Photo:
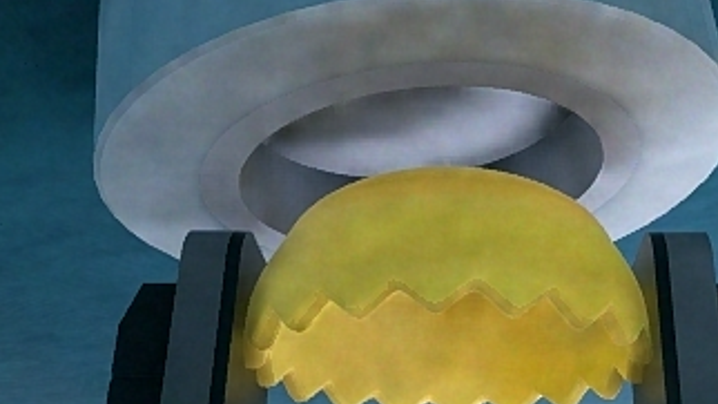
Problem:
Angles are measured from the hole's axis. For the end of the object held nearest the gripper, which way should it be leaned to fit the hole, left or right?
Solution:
right
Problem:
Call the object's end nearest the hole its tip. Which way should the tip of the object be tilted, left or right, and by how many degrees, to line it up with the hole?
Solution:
Left, 7 degrees
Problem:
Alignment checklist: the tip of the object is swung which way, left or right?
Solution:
right
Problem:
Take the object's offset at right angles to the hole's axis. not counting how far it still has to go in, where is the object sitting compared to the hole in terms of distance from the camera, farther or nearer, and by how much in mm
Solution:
nearer, 3 mm
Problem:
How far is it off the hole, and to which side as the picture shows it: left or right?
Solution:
3 mm to the right
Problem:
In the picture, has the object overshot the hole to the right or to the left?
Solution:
It has overshot to the right.
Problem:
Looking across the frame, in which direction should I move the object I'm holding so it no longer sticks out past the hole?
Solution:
To the left.
